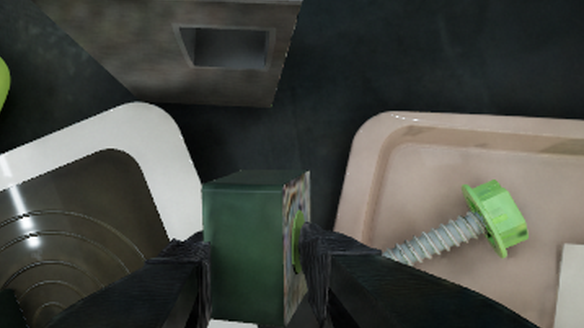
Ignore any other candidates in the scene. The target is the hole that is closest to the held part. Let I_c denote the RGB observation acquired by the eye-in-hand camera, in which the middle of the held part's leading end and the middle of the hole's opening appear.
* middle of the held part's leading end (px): (260, 176)
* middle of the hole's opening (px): (226, 50)
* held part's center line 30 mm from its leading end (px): (262, 277)
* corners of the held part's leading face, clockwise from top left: (200, 184), (244, 169), (310, 169), (282, 185)
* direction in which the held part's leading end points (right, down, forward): [-0.03, -0.99, -0.15]
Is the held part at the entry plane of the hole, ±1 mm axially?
no
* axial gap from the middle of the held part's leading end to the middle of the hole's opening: 3.5 cm
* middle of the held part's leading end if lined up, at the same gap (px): (220, 174)
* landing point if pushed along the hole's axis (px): (267, 52)
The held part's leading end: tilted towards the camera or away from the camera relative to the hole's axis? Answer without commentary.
towards
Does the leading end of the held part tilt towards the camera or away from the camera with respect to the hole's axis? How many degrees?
towards, 9°
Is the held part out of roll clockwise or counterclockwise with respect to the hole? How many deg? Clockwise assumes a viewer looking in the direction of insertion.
counterclockwise, 17°
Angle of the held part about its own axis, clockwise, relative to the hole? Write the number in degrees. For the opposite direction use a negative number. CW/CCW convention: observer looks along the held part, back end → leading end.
-17
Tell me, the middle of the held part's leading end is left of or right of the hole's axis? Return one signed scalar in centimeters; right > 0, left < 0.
1.2
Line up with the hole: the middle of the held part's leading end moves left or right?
left
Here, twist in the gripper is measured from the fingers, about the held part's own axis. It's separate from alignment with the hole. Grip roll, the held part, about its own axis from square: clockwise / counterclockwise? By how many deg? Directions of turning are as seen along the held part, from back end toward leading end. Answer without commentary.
counterclockwise, 18°
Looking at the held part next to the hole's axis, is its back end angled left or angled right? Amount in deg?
right, 5°
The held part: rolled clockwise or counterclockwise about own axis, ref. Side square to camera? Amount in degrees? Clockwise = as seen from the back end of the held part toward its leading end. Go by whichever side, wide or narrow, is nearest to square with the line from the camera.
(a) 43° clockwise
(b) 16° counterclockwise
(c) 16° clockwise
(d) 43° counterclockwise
b
